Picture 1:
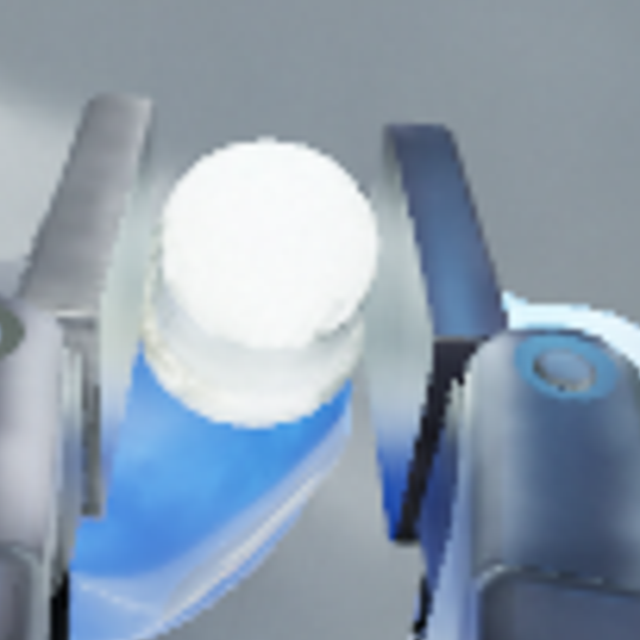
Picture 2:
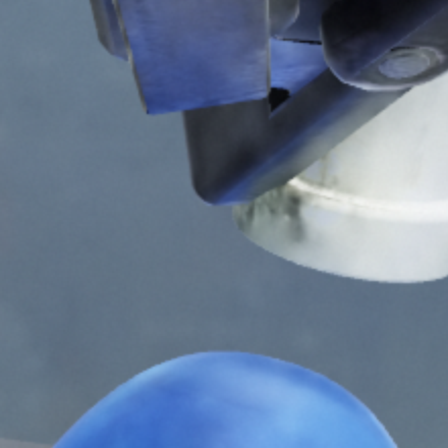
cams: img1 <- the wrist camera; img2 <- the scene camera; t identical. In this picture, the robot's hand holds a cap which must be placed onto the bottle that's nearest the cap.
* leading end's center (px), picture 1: (253, 310)
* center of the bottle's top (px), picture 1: (145, 368)
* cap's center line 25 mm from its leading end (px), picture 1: (269, 241)
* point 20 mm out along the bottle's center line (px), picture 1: (147, 316)
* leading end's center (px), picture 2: (348, 236)
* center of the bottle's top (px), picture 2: (249, 370)
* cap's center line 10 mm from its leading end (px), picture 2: (366, 148)
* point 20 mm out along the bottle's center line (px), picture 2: (284, 185)
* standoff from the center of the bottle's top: 13.7 mm
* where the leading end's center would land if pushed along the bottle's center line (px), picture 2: (324, 356)
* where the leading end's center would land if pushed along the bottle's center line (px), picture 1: (242, 345)
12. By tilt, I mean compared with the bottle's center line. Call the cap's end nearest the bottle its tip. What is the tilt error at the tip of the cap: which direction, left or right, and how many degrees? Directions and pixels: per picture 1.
Right, 2°
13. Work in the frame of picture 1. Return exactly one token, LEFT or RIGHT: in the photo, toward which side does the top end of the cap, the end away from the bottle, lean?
LEFT
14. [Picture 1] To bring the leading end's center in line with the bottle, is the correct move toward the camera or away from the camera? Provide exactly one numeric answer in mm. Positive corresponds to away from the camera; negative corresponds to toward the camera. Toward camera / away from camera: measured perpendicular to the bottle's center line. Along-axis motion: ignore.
-4.9
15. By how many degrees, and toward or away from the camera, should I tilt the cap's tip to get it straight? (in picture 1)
4 degrees, toward the camera.
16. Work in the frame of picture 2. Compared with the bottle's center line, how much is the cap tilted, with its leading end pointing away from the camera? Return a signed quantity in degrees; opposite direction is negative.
5
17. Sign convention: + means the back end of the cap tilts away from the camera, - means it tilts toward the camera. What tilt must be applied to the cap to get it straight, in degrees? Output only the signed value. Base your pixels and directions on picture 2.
+5
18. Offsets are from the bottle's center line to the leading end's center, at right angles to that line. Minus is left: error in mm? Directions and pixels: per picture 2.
7.5 mm
